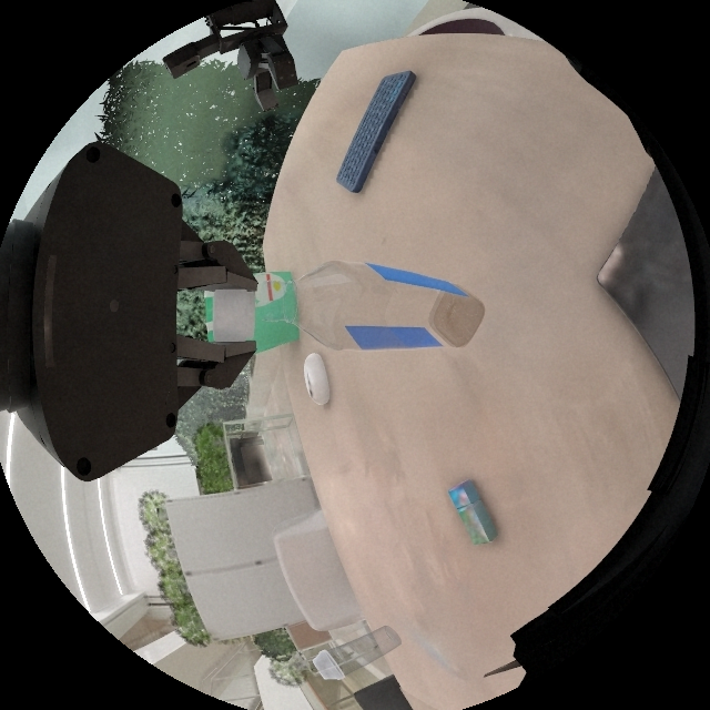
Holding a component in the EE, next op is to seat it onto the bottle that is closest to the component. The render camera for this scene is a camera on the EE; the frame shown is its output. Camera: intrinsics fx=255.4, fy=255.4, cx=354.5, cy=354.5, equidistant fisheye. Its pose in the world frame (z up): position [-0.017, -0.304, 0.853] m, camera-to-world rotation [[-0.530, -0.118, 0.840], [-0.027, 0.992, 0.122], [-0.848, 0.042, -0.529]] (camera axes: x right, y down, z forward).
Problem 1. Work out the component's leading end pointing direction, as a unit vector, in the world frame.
[-0.06, 0.00, -1.00]
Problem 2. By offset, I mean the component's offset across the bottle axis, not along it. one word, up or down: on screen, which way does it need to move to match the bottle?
up
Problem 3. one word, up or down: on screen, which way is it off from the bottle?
down
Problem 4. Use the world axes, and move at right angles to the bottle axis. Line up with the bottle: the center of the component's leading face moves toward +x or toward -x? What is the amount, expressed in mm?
Hard to tell from this view: probably between 5 mm -x and 8 mm +x. I'd look again from closer, or from another side.
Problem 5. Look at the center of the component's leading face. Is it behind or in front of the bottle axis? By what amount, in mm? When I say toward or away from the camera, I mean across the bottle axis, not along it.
Unclear from this view: probably between 11 mm in front and 4 mm behind. I'd look again from closer, or from another side.
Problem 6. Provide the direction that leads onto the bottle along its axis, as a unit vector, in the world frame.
[0.00, 0.00, -1.00]
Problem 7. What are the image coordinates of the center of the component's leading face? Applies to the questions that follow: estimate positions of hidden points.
[252, 315]
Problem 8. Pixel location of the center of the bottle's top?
[266, 300]
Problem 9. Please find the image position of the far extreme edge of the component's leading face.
[250, 314]
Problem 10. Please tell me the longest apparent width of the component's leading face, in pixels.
47 px
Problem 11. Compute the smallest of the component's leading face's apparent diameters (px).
4 px
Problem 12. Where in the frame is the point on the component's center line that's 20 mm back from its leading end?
[221, 315]
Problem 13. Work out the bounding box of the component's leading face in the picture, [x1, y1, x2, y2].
[250, 291, 255, 338]
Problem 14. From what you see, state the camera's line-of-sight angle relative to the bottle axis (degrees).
78°
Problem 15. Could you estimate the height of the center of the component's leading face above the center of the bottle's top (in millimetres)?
9 mm
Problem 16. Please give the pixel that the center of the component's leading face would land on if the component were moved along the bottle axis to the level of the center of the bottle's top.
[266, 315]
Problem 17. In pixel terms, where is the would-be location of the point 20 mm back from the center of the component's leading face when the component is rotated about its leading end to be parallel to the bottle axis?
[221, 315]
